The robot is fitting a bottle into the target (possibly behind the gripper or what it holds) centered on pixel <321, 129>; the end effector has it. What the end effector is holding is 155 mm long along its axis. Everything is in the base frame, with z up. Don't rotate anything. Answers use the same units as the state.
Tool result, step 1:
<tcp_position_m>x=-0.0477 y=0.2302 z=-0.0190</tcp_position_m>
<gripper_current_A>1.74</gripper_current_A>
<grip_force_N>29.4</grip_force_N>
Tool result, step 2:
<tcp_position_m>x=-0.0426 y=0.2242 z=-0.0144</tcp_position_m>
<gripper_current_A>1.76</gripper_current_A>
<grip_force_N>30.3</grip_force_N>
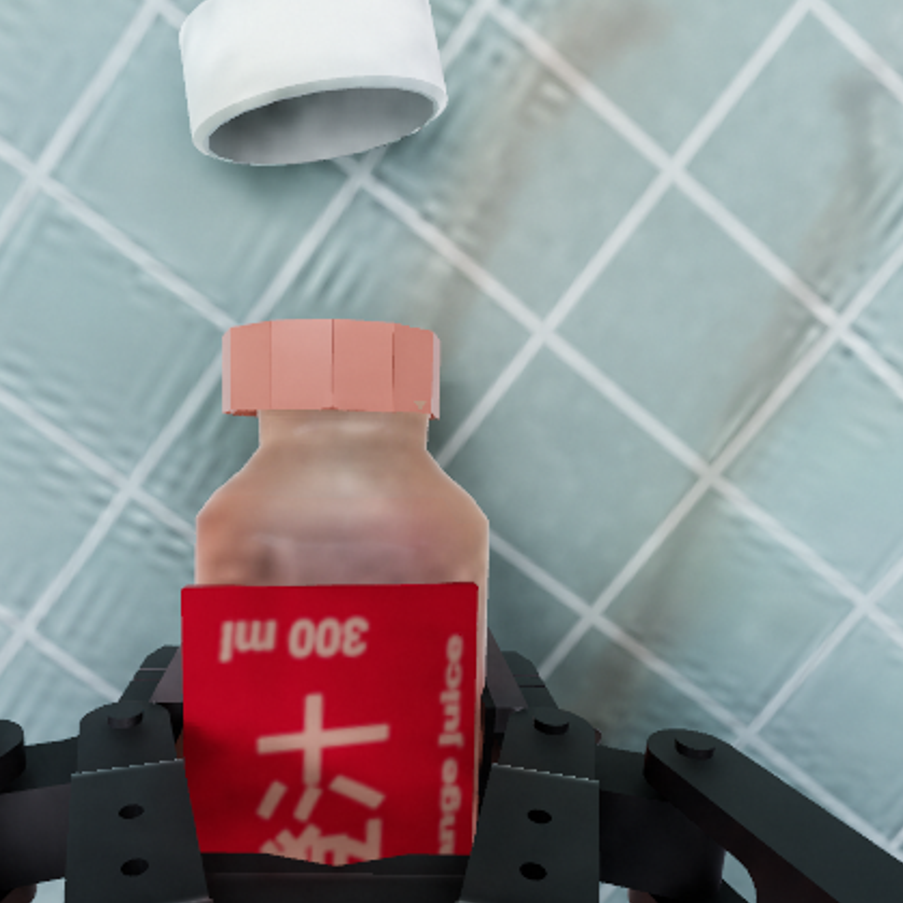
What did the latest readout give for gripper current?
1.76 A

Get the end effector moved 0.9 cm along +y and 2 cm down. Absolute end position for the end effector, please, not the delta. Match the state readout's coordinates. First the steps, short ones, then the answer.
Now at x=-0.0426 y=0.2242 z=-0.0144
Move by x=0.0000 y=0.0090 z=-0.0200
x: -0.0426 + 0.0000 = -0.0426
y: 0.2242 + 0.0090 = 0.2332
z: -0.0144 - 0.0200 = -0.0344
Answer: x=-0.0426 y=0.2332 z=-0.0344
